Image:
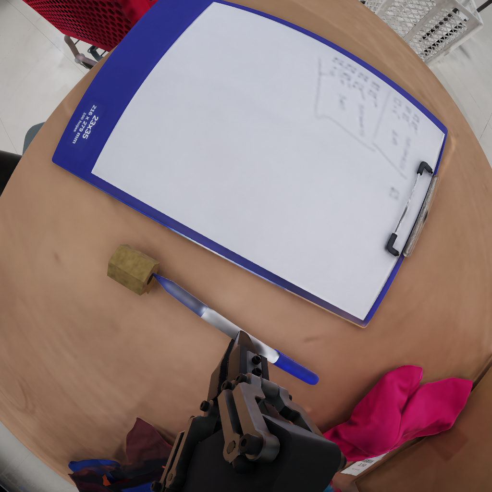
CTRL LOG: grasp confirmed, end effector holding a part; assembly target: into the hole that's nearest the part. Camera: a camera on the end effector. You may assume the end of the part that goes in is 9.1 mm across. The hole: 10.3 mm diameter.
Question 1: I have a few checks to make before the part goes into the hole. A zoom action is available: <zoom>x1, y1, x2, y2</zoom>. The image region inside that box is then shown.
<zoom>110, 210, 210, 310</zoom>
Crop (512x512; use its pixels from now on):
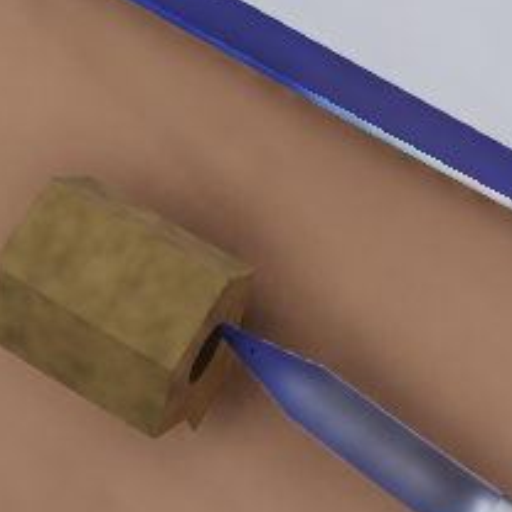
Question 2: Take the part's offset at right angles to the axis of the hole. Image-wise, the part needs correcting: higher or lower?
Lower
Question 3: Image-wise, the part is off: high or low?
High
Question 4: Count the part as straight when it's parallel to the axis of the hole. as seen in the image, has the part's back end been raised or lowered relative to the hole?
it's been lowered.
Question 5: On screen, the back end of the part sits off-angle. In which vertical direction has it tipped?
Down
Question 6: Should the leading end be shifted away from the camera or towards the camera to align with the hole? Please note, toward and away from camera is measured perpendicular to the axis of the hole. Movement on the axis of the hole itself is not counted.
away
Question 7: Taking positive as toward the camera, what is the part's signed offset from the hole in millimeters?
+3.1 mm
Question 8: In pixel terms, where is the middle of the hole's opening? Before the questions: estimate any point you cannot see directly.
(206, 353)
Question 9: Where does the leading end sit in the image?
(219, 325)
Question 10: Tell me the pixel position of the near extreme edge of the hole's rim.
(199, 350)
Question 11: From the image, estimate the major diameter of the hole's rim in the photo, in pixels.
69 px
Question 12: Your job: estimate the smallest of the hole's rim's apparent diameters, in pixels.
14 px
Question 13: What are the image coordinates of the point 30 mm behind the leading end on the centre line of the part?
(383, 450)
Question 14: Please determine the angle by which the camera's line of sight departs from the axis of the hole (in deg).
78°
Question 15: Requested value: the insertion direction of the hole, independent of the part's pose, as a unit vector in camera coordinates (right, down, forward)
[-0.88, -0.46, -0.07]
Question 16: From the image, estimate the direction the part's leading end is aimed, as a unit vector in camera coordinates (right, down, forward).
[-0.81, -0.59, -0.04]
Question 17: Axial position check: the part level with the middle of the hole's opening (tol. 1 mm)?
yes
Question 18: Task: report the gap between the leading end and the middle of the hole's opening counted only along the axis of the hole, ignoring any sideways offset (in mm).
0.4 mm
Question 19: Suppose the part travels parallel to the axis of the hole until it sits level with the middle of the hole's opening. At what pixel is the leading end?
(217, 324)
